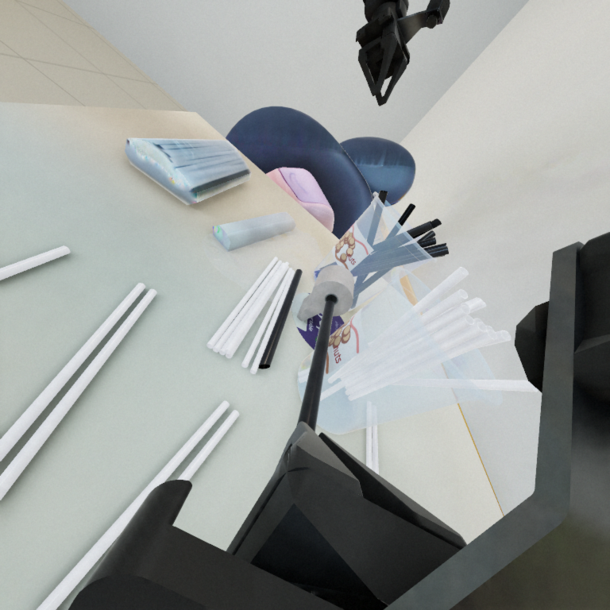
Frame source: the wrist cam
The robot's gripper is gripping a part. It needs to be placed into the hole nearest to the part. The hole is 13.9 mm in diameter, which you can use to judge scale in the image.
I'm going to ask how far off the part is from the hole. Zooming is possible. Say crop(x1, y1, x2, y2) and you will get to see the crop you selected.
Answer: crop(280, 250, 380, 350)
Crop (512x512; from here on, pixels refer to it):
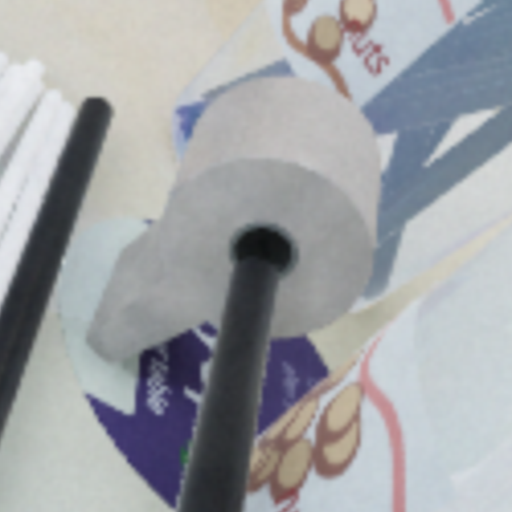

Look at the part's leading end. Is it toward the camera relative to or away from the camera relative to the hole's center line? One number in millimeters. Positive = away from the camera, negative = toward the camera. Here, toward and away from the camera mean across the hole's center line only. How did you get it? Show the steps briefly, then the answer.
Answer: Leading end at (254,279), hole at (263,252)
Gap along the axis ≈ 12.6 mm
Pushed straight in, it lands at (260,251)
Its miss has a component of 0.4 px toward the camera
Scale that way ≈ 3.46 px/mm
Offset = 0.4 / 3.46 = 0.1 mm
=> -0.1

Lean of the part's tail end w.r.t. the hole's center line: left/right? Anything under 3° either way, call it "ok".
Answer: ok

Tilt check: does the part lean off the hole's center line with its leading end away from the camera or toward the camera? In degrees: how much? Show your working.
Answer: Leading end at (254,279)
50 mm back along its center line: (233,386)
If it were straight, that would be at (224,411)
The difference has a component of 24.7 px toward the camera
At about 3.85 px/mm, that's 24.7 / 3.85 = 6.4 mm
Its tail end leans asin(6.4 / 50) = 7° that way, so its leading end points away from the camera
=> 7° away
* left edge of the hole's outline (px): (234,246)
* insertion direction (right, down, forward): [0.21, -0.54, 0.82]
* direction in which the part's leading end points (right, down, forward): [0.17, -0.43, 0.88]
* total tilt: 7°
